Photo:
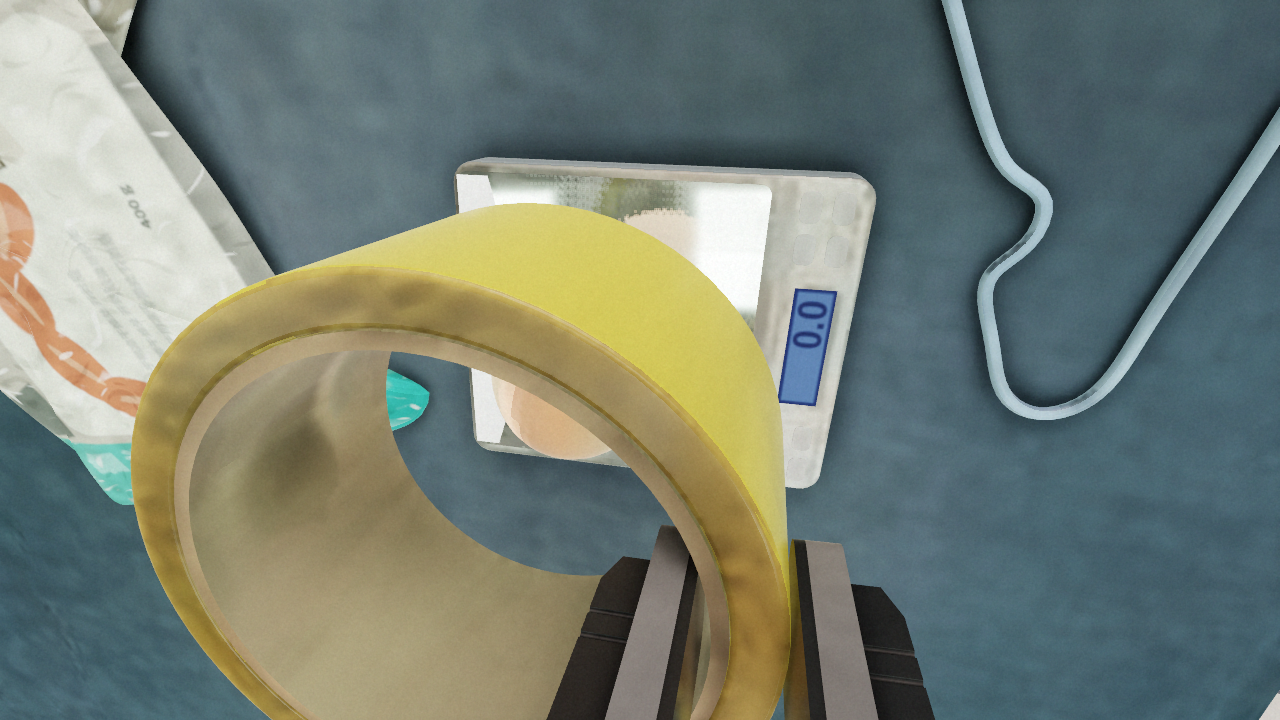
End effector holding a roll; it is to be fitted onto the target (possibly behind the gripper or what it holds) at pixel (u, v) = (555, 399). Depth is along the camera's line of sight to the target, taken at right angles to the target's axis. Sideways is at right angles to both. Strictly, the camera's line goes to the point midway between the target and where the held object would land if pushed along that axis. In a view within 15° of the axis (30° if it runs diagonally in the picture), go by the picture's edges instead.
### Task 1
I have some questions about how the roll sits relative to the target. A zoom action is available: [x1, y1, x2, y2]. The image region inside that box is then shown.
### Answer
[200, 60, 860, 720]
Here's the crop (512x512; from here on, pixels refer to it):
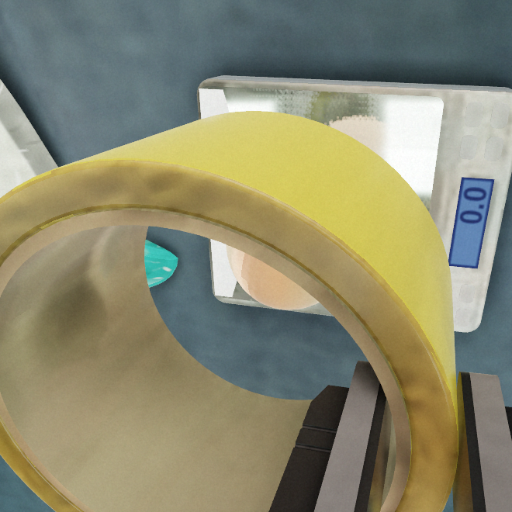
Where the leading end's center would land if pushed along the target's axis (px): x=288, y=263
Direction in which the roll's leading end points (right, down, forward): [0.19, -0.38, 0.90]
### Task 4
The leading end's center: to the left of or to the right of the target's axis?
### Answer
Right
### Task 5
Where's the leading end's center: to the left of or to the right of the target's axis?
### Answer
Right
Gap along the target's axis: 17 mm
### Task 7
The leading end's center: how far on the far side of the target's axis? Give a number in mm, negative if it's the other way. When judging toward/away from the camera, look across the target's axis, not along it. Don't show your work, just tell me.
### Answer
-3
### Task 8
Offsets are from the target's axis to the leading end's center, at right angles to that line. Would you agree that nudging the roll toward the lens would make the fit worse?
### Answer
Yes
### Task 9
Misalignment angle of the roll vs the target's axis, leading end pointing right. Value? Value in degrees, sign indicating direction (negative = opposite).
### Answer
+1
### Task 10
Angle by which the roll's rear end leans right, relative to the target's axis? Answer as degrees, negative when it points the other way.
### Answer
-1
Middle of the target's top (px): x=275, y=263
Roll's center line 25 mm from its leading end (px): x=238, y=339
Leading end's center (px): x=272, y=289
